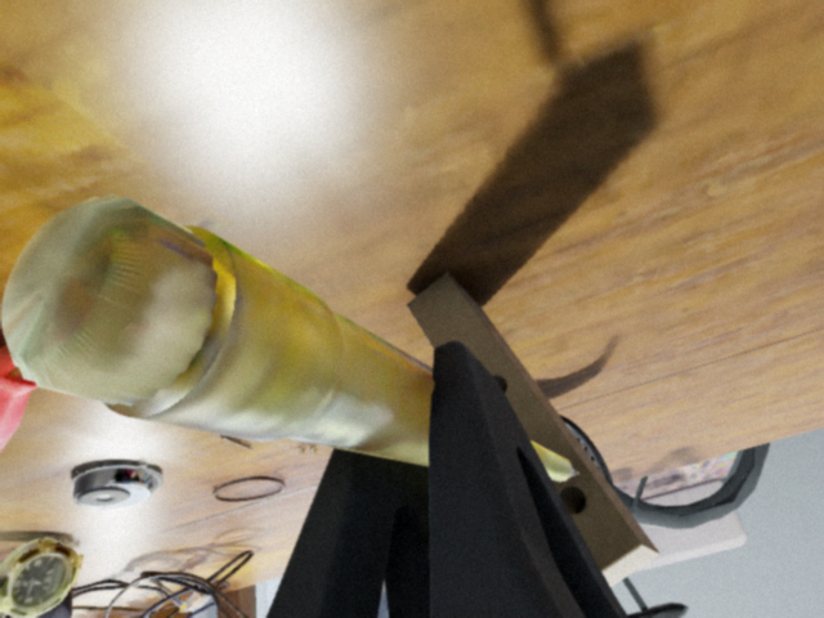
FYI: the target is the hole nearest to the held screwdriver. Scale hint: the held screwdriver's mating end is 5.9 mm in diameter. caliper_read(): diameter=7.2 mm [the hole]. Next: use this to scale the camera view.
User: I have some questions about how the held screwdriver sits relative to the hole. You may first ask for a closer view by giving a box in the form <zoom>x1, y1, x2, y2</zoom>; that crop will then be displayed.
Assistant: <zoom>500, 400, 640, 540</zoom>
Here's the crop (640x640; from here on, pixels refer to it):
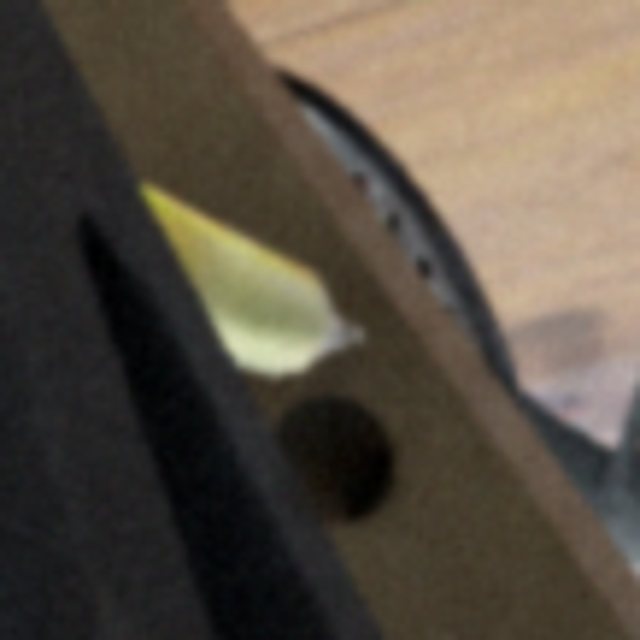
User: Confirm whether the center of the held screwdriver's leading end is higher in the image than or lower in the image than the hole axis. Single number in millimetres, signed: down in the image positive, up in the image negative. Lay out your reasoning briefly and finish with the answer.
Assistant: Leading end at (341, 341), hole at (330, 459)
Gap along the axis ≈ 1.4 mm
Pushed straight in, it lands at (347, 346)
Its miss has a component of 111.7 px up in the image
Scale that way ≈ 18.18 px/mm
Offset = 111.7 / 18.18 = 6.1 mm
Answer: -6.1
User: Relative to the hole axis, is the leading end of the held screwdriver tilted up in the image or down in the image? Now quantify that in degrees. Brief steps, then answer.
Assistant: Leading end at (341, 341)
30 mm back along its center line: (203, 289)
If it were straight, that would be at (186, 231)
The difference has a component of 58.0 px down in the image
At about 20.99 px/mm, that's 58.0 / 20.99 = 2.8 mm
Its back end leans asin(2.8 / 30) = 5° that way, so its leading end points up in the image
Answer: up, 5 degrees
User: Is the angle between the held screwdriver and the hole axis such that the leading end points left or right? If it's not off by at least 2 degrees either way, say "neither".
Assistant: neither
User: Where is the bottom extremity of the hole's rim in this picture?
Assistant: (337, 526)
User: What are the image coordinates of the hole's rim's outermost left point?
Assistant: (268, 464)
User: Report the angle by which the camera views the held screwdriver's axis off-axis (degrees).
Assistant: 13 degrees
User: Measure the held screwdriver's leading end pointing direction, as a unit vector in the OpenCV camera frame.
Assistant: [0.45, 0.31, 0.84]
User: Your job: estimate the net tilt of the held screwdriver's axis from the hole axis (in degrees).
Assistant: 5 degrees
